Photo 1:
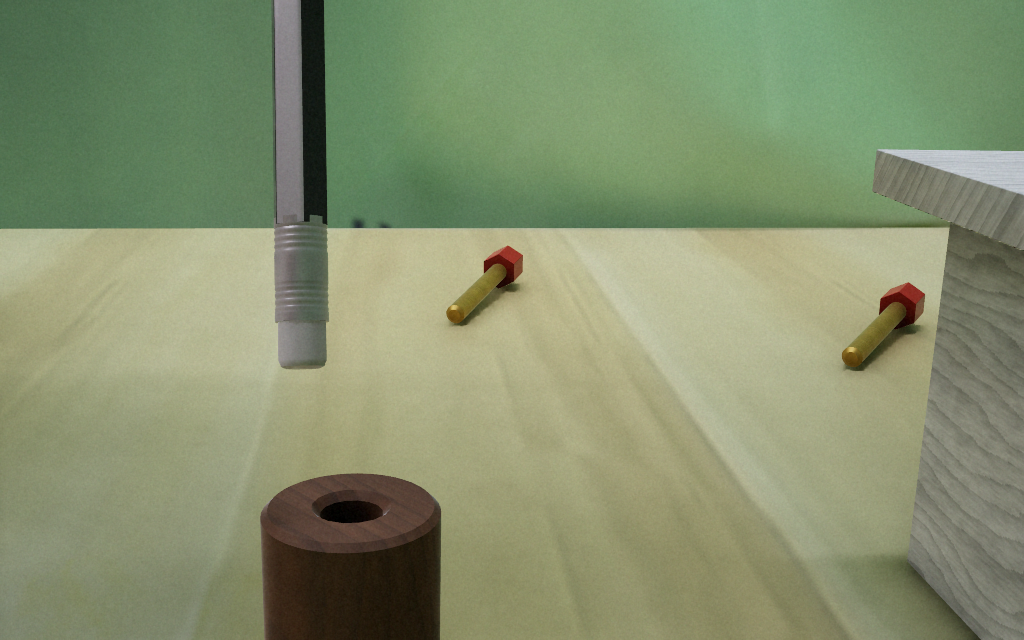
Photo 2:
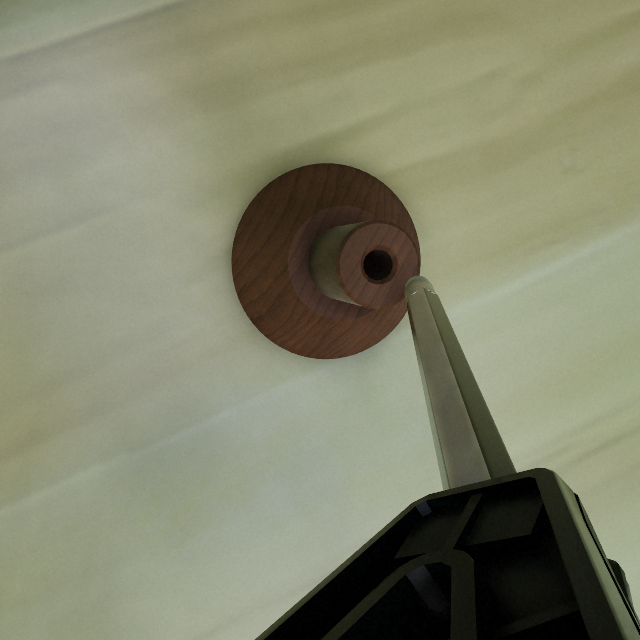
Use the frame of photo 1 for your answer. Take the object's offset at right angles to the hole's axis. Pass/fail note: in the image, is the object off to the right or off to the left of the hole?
Off to the left
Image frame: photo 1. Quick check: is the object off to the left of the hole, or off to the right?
It's off to the left.
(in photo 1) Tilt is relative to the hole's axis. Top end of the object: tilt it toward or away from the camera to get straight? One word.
toward
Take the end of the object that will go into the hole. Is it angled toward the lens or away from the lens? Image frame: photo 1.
Toward the lens
